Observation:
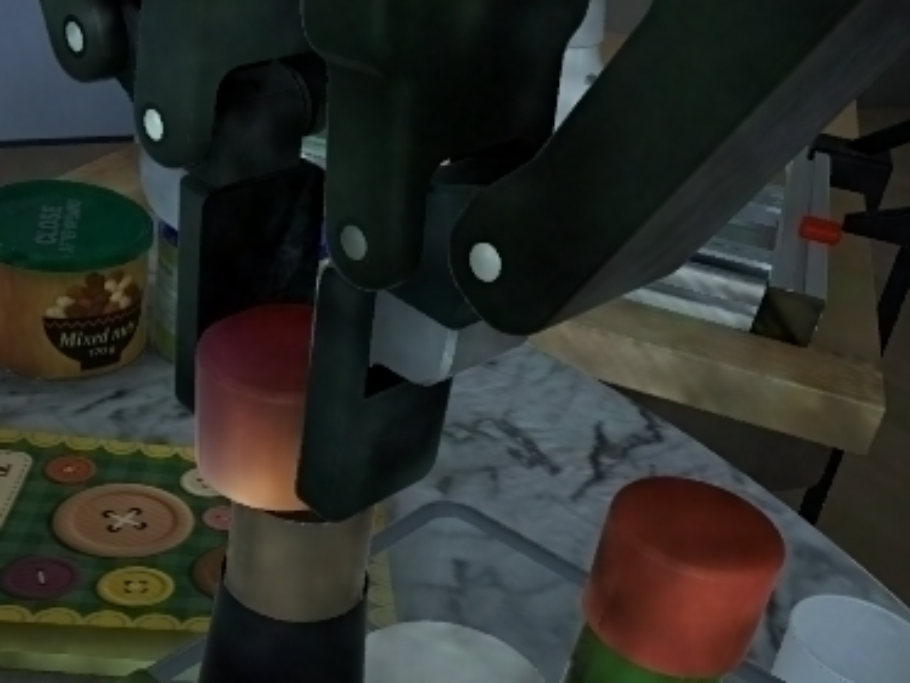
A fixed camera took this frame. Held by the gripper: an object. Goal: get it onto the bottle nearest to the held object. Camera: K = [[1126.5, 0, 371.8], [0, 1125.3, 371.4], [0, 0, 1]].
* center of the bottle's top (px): [307, 480]
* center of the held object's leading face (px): [282, 456]
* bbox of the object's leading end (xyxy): [195, 407, 368, 512]
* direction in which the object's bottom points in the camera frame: [-0.09, 0.83, 0.55]
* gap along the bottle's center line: 3 mm
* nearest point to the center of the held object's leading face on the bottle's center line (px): [309, 464]
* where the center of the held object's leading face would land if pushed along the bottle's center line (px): [280, 472]
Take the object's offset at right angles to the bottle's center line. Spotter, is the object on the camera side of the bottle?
No
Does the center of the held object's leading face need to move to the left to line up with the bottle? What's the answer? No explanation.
no
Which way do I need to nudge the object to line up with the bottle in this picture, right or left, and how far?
Right, 4 mm
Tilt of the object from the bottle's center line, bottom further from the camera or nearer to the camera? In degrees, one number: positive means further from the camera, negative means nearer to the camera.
5
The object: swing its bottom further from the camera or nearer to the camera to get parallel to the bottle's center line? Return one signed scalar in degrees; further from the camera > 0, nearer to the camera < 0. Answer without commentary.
-5
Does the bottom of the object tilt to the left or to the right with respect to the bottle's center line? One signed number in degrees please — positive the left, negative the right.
-3
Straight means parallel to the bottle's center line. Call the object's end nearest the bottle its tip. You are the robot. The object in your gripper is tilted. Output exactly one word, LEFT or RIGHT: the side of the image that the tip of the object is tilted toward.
RIGHT
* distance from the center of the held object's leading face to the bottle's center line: 4 mm
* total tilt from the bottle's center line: 6°
